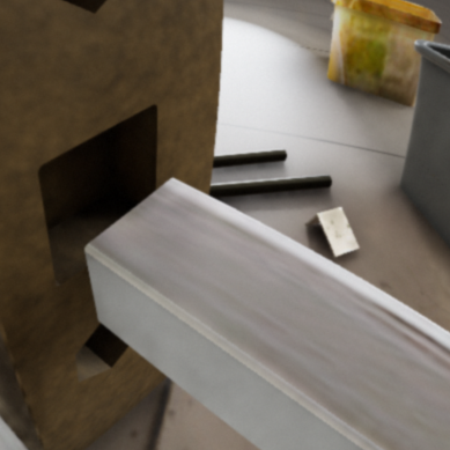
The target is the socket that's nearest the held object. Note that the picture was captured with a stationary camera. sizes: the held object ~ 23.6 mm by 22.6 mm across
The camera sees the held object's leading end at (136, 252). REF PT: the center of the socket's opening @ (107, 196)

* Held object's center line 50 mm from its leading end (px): (362, 403)
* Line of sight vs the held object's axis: 61 deg
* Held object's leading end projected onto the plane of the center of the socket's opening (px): (111, 235)
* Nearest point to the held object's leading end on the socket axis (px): (134, 212)
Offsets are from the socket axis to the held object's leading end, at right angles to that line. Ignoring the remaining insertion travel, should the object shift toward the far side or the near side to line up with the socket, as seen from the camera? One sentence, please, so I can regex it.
It should shift toward the near side.
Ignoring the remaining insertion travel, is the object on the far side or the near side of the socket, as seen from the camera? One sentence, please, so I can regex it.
It is on the far side.
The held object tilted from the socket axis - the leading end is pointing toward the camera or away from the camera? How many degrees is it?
Away, 1 deg
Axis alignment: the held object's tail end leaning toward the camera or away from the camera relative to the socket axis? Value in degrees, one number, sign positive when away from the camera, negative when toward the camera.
-1
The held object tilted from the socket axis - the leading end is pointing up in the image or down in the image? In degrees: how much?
0 deg
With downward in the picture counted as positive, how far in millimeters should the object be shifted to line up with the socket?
-6.1 mm
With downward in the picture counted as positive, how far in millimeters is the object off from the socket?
+6.1 mm
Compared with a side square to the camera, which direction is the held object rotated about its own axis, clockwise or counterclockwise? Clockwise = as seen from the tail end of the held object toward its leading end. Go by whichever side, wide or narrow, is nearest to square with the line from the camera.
Clockwise
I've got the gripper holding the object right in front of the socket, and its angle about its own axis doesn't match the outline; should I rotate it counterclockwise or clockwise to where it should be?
Rotate it 5° clockwise.
